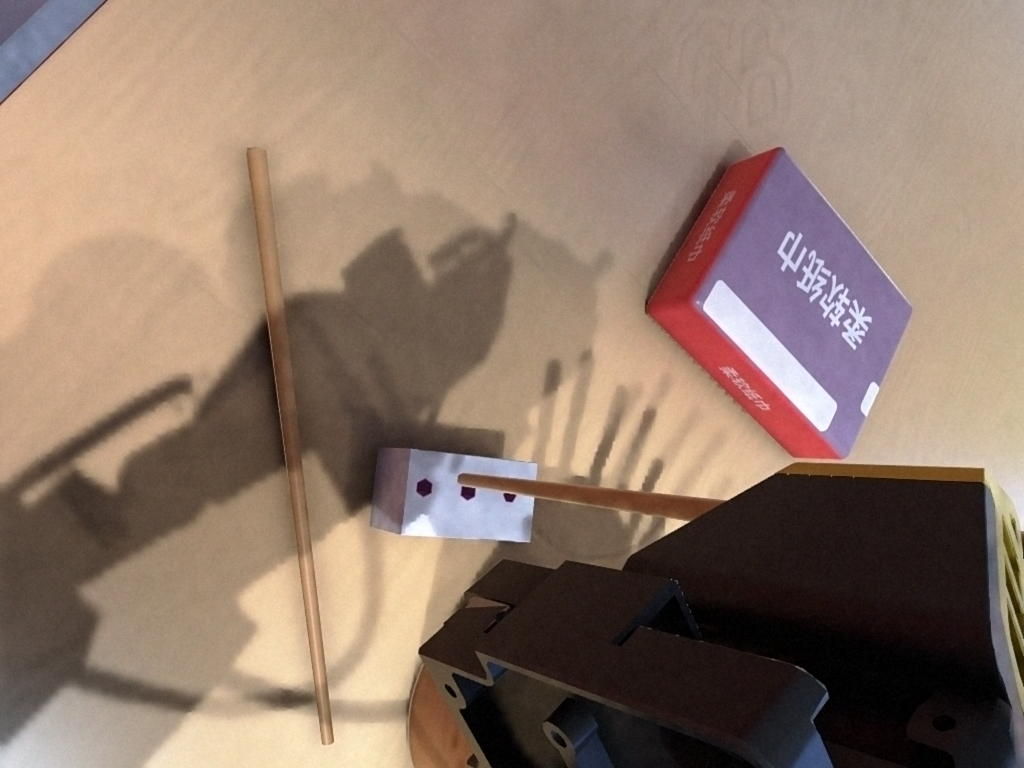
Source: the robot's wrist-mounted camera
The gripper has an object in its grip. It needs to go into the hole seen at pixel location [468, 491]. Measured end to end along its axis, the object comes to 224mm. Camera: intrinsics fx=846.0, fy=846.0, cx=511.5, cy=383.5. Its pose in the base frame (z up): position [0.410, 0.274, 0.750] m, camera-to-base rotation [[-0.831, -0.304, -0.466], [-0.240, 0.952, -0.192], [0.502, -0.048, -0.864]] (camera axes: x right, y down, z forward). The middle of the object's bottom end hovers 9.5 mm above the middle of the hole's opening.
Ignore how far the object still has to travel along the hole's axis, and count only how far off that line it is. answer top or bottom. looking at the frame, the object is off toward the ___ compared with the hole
top
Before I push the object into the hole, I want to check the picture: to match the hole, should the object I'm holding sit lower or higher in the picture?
lower
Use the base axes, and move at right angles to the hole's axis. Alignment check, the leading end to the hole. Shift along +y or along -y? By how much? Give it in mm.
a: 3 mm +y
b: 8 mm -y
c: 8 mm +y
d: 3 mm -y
a
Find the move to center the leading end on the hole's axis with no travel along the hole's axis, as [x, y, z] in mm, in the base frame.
[-8.5, 3.1, 0.0]
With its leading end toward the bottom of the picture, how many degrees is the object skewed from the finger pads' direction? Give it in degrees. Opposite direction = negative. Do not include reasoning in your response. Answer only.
0
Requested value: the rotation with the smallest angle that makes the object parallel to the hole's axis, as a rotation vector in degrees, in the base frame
[0, 4, 0]
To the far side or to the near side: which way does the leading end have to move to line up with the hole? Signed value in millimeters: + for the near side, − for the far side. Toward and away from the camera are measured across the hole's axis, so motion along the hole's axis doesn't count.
-8
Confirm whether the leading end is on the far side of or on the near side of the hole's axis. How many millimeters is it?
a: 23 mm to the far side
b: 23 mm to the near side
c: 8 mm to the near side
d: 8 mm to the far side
c
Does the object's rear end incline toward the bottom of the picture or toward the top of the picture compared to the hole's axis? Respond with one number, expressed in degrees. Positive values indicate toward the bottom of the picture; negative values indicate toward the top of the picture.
1
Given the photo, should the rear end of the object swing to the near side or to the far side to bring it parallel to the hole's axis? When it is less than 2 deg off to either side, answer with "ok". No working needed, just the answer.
Near side
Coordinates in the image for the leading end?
(462, 479)
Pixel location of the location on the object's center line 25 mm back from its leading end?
(500, 484)
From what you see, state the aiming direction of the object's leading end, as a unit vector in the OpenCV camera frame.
[-0.56, 0.03, 0.83]
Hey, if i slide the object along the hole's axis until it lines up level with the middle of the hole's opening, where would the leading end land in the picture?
(450, 478)
